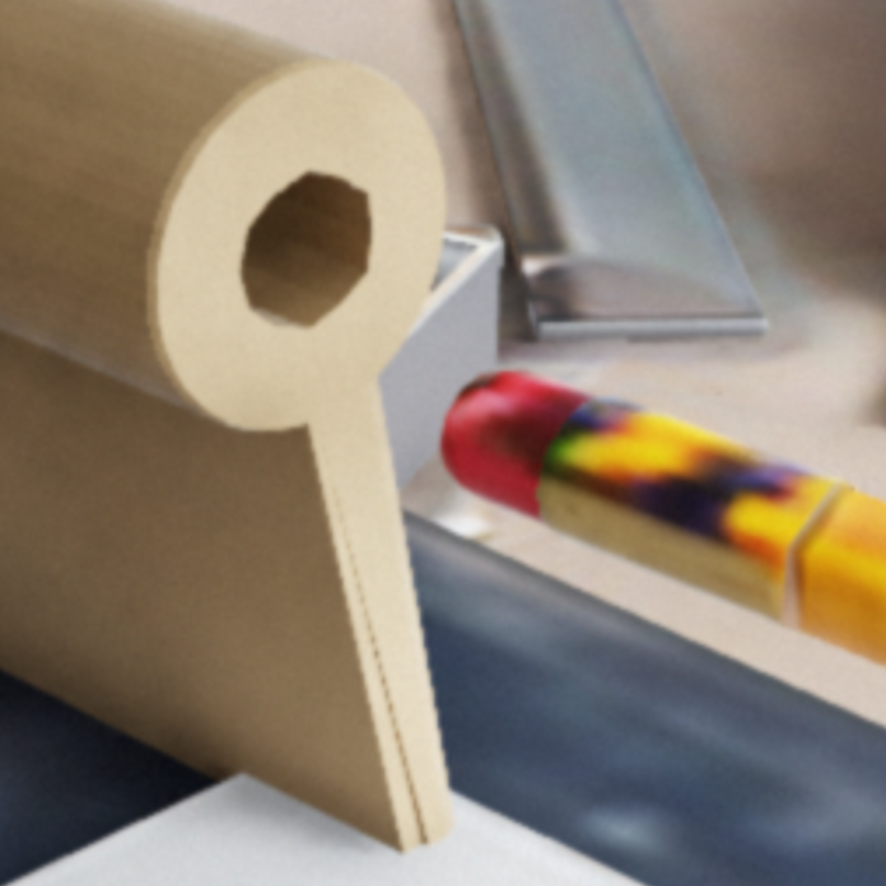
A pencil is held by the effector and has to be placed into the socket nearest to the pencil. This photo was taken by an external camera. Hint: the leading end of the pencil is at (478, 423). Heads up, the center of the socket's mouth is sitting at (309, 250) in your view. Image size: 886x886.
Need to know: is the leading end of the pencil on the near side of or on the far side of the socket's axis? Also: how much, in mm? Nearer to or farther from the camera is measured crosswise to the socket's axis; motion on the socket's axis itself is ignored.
Far side, 4 mm

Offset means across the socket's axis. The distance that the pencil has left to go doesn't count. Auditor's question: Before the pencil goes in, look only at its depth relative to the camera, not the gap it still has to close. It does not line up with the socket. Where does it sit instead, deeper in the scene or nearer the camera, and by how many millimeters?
Deeper in the scene, 4 mm

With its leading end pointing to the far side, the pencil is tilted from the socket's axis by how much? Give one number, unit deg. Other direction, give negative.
-1

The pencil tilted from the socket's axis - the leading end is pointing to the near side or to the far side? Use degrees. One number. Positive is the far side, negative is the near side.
-1
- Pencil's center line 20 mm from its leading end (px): (778, 544)
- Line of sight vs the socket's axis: 47°
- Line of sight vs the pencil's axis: 53°
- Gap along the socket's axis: 12 mm
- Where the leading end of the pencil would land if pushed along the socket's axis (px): (314, 356)
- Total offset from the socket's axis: 6 mm
